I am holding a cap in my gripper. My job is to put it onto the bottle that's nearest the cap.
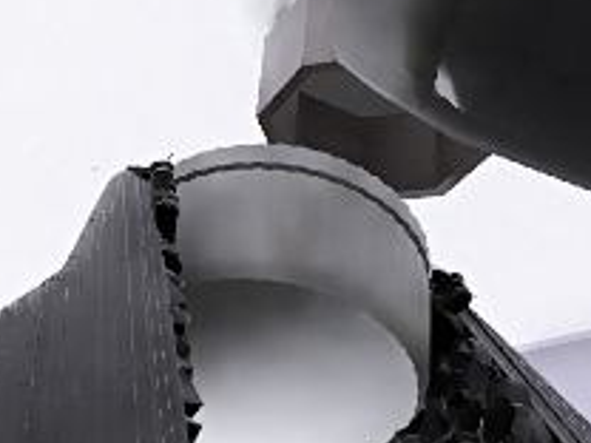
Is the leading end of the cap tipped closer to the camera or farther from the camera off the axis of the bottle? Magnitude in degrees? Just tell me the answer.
farther, 8°
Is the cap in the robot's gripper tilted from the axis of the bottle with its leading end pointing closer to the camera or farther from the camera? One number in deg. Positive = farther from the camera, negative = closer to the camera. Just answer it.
8
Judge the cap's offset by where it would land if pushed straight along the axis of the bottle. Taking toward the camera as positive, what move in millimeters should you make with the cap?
1 mm
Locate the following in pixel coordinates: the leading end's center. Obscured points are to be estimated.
(272, 255)
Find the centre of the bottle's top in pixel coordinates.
(375, 133)
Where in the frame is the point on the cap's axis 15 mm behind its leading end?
(259, 381)
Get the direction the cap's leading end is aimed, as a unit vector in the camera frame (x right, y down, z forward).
[0.15, -0.62, 0.77]
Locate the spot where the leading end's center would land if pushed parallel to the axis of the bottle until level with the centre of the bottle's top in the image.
(283, 134)
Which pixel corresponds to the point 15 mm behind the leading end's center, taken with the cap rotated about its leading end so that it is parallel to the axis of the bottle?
(259, 394)
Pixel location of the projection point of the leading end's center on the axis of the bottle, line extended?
(371, 256)
